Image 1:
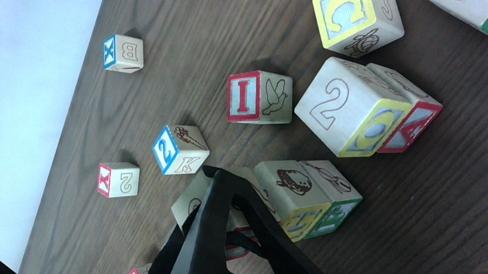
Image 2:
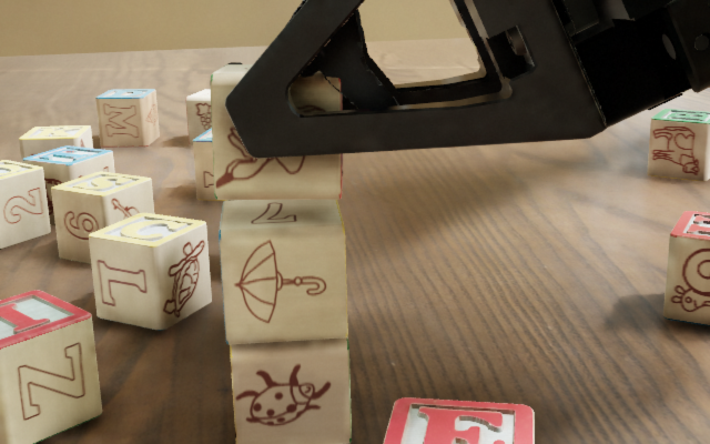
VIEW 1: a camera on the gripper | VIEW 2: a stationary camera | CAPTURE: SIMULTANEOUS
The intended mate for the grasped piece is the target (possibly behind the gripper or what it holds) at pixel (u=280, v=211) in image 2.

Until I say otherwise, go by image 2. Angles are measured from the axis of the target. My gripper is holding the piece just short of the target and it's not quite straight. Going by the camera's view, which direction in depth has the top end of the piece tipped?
Away from the camera

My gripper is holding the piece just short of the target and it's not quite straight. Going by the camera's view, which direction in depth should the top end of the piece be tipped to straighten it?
Toward the camera

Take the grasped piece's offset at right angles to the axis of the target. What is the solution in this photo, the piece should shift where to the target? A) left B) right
A

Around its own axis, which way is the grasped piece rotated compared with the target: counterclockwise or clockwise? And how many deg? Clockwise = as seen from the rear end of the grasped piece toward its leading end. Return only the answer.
Clockwise, 5 deg

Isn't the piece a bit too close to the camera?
Yes

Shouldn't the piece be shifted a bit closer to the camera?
No

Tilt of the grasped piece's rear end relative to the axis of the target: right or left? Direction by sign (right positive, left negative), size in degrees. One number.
2

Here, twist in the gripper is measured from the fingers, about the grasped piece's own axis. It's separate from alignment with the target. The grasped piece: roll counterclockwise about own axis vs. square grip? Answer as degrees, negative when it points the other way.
1

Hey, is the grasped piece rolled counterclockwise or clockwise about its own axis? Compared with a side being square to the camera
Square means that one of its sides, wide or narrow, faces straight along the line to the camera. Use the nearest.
Clockwise
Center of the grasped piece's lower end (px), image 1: [248, 211]
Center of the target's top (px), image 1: [259, 205]
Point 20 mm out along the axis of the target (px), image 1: [228, 210]
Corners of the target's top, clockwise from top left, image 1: [257, 161], [294, 210], [261, 250], [230, 201]
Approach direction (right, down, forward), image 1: [0.73, 0.02, 0.69]
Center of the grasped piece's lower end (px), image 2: [282, 189]
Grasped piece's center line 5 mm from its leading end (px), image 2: [282, 169]
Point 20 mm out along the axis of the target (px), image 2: [277, 134]
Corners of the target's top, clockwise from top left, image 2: [222, 198], [336, 193], [345, 225], [217, 232]
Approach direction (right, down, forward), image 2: [0.02, 0.95, 0.30]
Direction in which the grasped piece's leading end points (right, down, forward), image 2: [0.00, 0.97, 0.24]
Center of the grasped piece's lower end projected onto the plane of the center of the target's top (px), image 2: [283, 214]
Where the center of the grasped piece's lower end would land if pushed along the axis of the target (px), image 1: [257, 210]
